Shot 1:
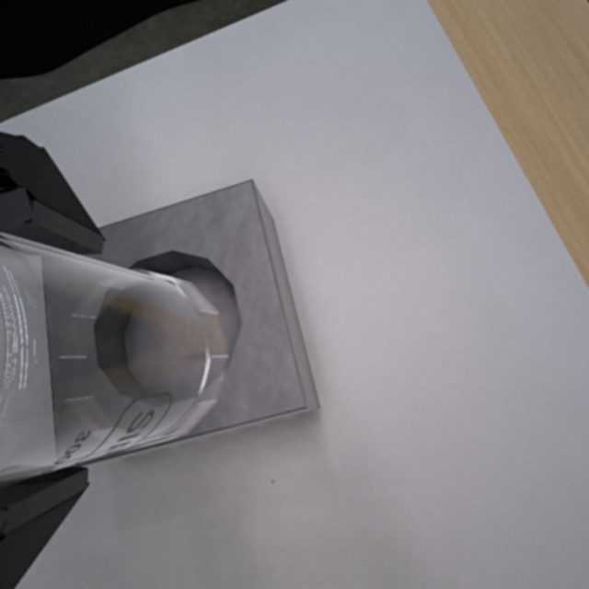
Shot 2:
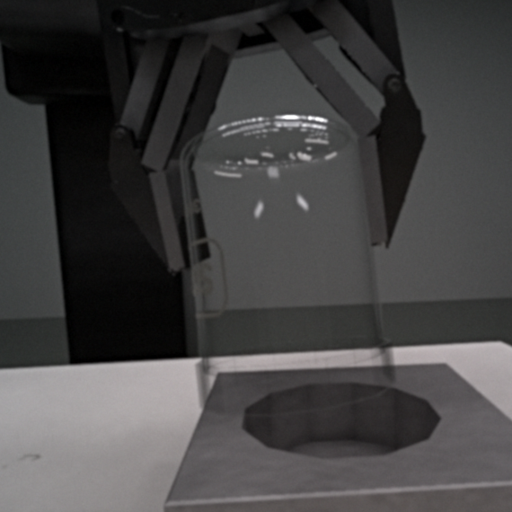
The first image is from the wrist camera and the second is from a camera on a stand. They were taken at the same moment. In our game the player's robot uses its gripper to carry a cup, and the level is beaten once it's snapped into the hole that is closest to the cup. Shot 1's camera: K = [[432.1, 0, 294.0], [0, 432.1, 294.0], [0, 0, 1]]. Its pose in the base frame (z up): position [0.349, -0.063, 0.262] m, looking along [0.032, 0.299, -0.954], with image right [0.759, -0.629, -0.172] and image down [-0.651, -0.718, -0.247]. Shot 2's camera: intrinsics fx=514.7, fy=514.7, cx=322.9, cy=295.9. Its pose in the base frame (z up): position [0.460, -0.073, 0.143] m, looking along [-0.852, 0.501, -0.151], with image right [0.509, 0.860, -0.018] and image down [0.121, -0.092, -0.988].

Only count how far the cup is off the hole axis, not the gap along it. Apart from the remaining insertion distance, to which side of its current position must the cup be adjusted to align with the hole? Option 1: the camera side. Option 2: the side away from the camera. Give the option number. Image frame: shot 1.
2

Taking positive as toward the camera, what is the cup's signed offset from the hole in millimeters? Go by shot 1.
+4.4 mm

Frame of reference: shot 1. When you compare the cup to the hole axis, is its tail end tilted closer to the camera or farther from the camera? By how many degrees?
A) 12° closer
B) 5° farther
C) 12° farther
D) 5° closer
B

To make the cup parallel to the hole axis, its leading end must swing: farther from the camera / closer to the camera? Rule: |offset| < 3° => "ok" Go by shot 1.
farther

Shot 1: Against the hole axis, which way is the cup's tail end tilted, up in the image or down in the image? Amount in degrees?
down, 8°

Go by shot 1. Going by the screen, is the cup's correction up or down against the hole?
The correction is up on the screen.

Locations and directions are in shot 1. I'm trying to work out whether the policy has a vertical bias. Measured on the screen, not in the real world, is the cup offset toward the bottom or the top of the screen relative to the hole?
Bottom
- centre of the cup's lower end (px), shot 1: [153, 356]
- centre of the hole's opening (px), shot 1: [165, 325]
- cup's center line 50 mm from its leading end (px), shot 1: [68, 357]
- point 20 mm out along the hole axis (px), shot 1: [144, 317]
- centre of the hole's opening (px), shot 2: [340, 413]
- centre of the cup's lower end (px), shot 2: [298, 390]
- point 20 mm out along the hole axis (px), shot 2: [339, 363]
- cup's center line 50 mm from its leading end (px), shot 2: [285, 265]
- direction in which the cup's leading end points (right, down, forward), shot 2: [0.11, 0.99, 0.01]
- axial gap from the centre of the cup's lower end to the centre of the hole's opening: 0.84 cm
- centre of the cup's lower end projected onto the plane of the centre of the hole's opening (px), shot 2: [299, 411]
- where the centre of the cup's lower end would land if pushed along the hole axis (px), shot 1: [161, 358]
